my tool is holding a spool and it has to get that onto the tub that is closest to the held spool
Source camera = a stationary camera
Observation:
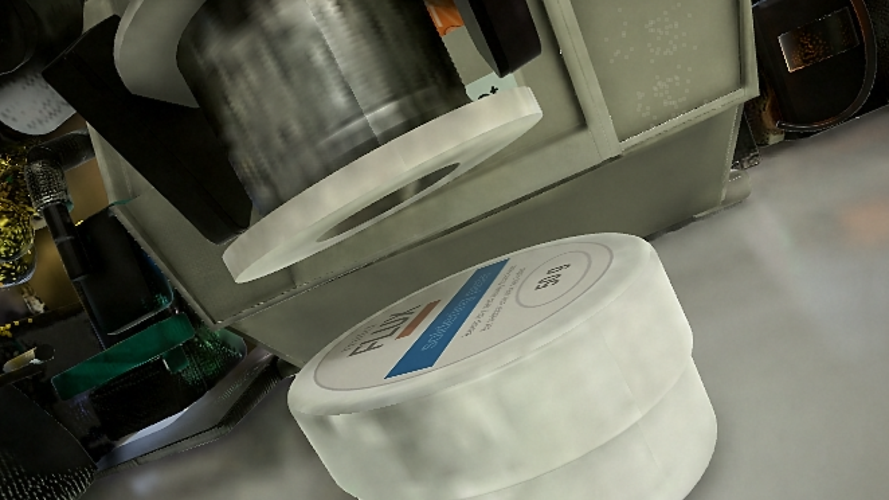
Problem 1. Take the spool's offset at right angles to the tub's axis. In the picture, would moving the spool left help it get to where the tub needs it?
No
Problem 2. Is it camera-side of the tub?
Yes.
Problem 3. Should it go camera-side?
No.
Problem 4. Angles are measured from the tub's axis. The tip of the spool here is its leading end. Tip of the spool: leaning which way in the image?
Right
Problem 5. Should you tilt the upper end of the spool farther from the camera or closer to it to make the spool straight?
closer
